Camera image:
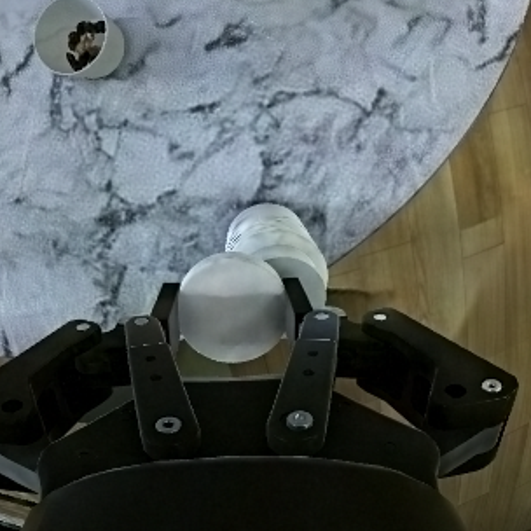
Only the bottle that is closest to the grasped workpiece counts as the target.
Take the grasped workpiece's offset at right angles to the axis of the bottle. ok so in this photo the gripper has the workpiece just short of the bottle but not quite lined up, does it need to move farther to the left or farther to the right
farther to the right
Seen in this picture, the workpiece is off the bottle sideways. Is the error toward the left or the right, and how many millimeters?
Toward the left, 21 mm
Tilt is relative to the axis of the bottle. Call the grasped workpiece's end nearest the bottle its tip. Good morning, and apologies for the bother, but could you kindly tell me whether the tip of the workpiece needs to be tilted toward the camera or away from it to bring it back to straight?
Toward
